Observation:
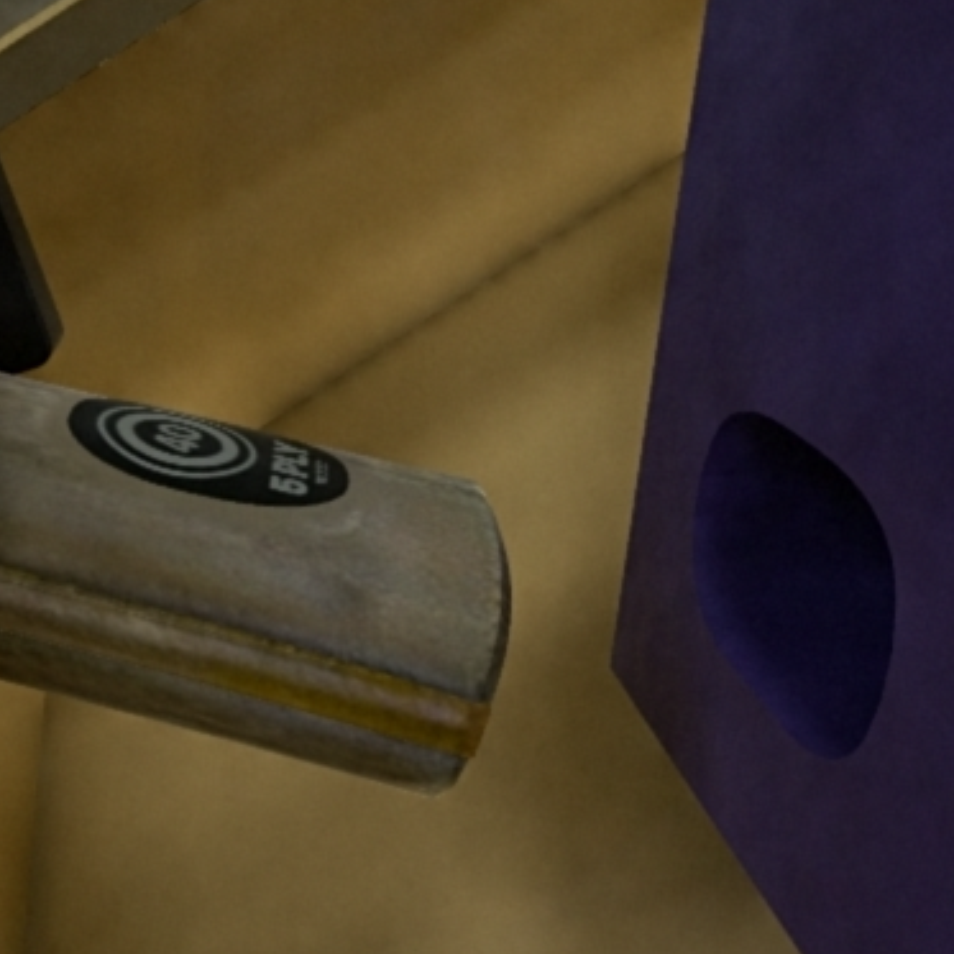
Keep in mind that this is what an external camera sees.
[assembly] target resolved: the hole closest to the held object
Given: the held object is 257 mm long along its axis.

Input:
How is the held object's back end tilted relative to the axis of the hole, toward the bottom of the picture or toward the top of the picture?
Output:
Up
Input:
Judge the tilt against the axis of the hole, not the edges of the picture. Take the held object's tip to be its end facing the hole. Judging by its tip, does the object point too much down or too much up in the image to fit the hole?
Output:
down
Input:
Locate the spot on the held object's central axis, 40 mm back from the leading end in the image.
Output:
[64, 526]
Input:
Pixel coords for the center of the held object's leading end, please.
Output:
[467, 631]
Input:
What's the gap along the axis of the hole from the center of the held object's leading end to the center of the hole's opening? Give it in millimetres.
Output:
32.3 mm
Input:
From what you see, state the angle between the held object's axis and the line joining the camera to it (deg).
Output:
76.3°
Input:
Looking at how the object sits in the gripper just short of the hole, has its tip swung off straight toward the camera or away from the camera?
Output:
Its tip has swung 1.6° toward the camera.
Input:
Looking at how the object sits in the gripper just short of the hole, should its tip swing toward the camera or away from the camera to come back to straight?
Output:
Its tip should swing 1.6° away from the camera.
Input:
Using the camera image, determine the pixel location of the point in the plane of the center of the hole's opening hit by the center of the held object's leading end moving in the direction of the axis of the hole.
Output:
[772, 616]
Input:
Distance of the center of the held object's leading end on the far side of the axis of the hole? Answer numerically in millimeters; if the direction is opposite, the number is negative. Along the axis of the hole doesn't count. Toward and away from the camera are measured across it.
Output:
+2.3
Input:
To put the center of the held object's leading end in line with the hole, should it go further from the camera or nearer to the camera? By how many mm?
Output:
Nearer, 2.3 mm
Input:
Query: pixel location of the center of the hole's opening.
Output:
[778, 573]
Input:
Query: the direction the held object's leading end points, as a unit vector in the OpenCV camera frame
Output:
[0.96, 0.27, 0.09]
